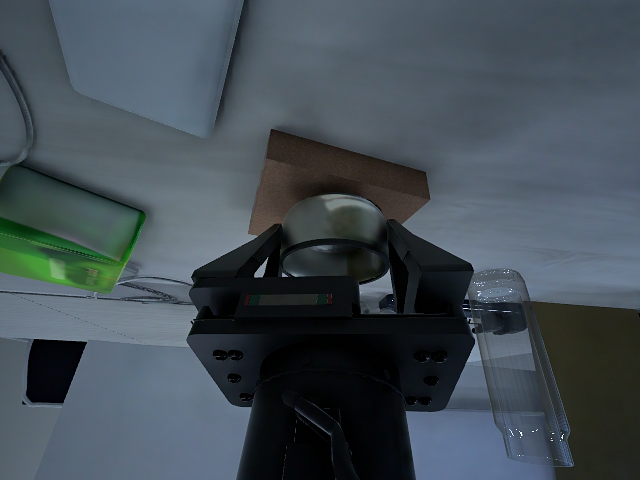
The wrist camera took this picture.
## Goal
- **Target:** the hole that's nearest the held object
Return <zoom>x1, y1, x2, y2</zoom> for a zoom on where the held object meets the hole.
<zoom>250, 90, 470, 310</zoom>
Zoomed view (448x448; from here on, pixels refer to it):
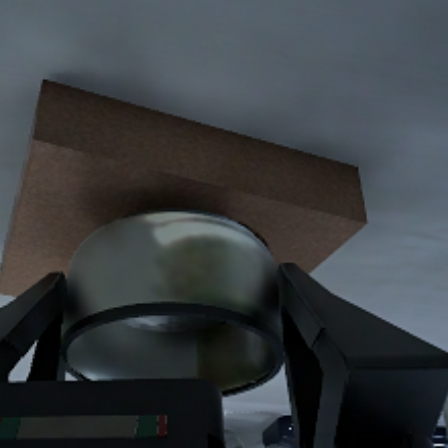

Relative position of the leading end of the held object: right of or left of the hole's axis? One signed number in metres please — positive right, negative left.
-0.0032

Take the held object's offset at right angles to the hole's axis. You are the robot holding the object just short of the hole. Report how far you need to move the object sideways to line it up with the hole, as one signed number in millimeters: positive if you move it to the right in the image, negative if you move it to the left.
+3.2 mm

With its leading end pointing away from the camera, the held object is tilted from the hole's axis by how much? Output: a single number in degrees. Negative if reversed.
1

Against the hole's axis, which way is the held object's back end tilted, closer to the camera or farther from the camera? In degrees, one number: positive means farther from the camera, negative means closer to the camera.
-1

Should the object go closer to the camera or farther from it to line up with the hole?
Farther

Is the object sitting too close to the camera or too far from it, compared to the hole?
Too close
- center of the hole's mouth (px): (180, 265)
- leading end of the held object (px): (172, 262)
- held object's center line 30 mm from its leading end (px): (170, 340)
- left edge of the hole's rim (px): (91, 264)
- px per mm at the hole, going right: 2.5
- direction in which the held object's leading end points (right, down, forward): [0.04, -0.88, 0.48]
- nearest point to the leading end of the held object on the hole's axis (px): (180, 298)
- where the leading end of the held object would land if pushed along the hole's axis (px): (172, 226)
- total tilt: 1°
